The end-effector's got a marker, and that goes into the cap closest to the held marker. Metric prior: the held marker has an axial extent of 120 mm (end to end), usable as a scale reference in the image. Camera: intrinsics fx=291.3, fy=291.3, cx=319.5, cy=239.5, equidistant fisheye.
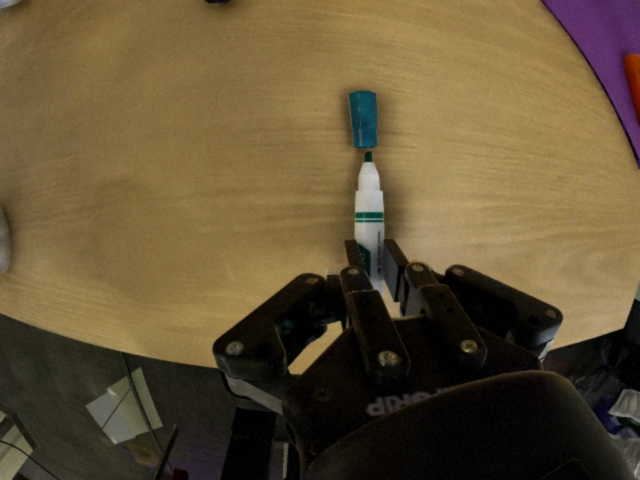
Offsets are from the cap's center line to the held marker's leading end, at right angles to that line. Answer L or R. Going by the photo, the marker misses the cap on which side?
R

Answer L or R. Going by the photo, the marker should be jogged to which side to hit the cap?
L

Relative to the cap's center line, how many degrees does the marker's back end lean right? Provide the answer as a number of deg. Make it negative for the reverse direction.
-1

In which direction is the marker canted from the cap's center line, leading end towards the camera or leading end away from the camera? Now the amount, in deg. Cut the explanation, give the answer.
10° away

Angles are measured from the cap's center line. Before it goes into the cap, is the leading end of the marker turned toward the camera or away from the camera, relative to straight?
away
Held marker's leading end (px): (368, 151)
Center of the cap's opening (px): (365, 147)
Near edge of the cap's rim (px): (365, 146)
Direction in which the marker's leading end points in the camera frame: [-0.01, -1.00, -0.07]
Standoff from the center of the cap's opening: 2 mm
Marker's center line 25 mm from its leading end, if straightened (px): (370, 192)
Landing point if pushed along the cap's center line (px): (368, 147)
